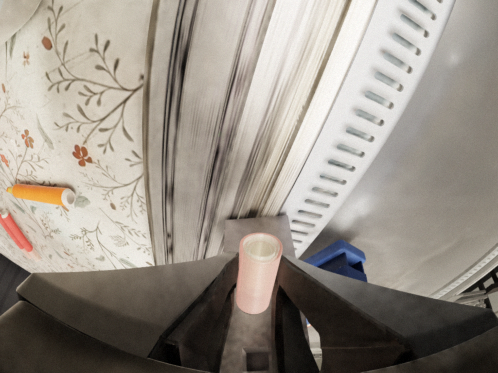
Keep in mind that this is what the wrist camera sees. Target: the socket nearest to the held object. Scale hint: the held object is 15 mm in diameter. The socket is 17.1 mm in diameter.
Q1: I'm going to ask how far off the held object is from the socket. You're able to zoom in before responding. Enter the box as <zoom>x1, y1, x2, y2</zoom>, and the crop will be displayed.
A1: <zoom>200, 223, 350, 373</zoom>
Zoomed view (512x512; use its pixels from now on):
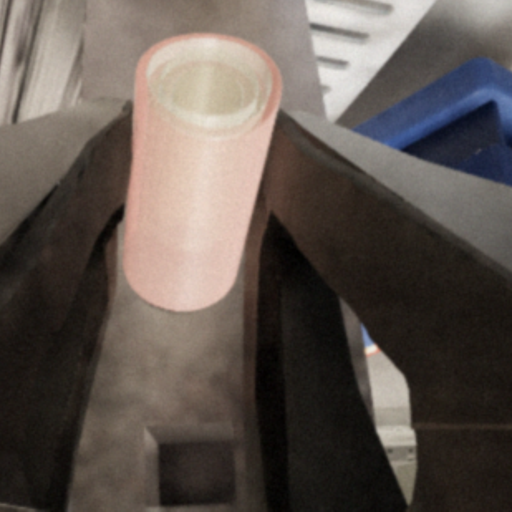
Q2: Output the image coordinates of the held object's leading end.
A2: (180, 262)
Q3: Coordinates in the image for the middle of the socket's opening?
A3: (180, 259)
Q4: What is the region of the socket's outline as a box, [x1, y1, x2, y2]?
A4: [124, 210, 236, 311]
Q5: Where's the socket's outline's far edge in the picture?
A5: (171, 210)
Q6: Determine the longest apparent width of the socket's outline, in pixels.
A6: 113 px
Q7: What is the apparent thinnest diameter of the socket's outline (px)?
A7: 101 px
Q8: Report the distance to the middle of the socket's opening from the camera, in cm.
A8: 12.3 cm
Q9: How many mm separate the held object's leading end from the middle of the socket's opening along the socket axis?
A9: 15.8 mm
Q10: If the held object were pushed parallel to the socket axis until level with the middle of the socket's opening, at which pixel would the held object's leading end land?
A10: (187, 298)
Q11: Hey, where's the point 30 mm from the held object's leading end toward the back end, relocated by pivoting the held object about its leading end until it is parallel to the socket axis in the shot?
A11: (160, 158)
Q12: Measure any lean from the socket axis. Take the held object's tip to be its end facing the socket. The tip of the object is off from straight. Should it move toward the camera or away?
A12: away
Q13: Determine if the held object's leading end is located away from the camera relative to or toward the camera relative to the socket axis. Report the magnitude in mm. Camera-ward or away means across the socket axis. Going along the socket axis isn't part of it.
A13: Toward, 6.5 mm
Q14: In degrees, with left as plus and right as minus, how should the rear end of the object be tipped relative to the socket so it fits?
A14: +10°
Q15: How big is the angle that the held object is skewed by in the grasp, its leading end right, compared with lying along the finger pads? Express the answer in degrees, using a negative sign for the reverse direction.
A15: 0
